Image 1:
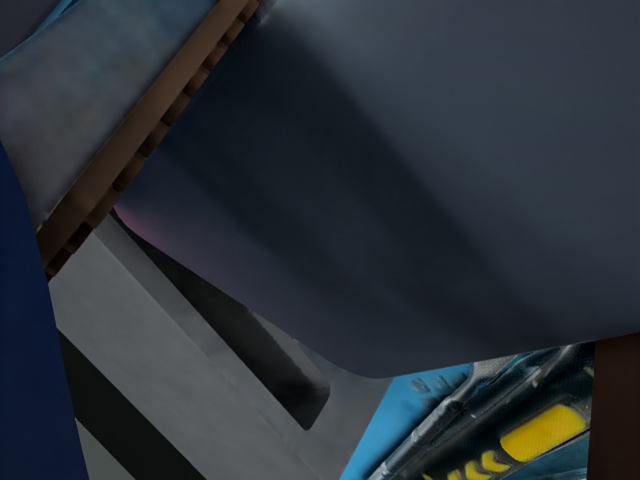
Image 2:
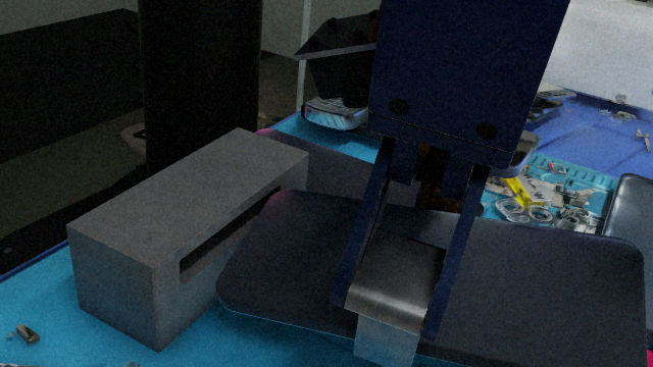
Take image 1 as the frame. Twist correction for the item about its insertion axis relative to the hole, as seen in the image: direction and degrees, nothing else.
clockwise 12°
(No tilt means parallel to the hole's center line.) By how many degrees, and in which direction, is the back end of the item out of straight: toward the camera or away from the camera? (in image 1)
11°, toward the camera
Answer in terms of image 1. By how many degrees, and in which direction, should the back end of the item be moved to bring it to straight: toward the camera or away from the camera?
11°, away from the camera
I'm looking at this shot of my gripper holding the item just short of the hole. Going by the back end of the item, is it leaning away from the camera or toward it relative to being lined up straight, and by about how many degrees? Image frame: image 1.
Toward the camera, 11°
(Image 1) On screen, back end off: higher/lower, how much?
Higher, 4°
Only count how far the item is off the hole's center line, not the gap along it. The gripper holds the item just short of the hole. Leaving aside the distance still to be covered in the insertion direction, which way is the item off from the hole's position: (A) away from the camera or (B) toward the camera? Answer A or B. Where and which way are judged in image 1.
A
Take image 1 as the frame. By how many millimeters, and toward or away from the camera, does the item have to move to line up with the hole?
3.0 mm toward the camera.
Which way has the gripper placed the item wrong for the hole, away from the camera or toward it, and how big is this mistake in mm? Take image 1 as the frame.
Away from the camera, 3.0 mm.
